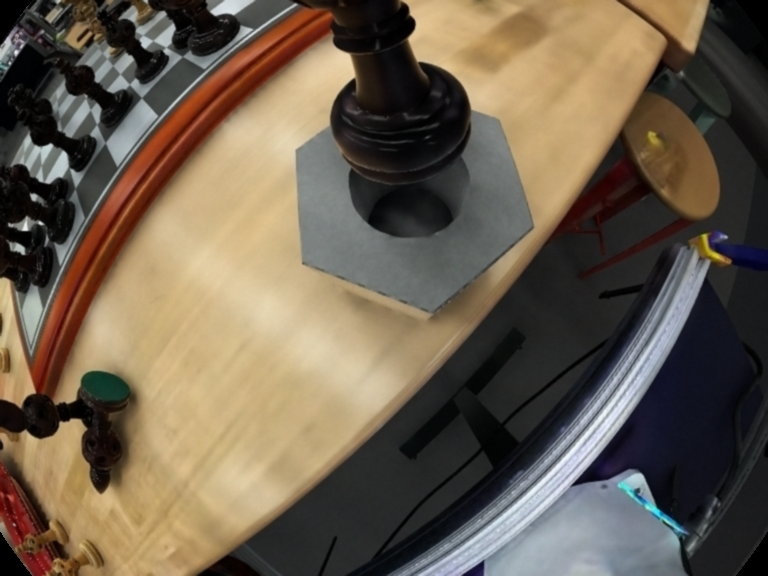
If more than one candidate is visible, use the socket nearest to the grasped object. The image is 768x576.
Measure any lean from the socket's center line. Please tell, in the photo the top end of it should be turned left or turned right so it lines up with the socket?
right
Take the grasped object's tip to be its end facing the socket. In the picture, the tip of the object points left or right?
right
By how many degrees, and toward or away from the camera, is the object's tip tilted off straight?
3 degrees, toward the camera.
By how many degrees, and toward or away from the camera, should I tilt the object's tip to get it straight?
3 degrees, away from the camera.
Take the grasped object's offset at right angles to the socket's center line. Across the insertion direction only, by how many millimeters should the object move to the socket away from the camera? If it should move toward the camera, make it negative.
-3 mm
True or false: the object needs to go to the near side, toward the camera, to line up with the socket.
True
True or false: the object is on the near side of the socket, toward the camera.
False
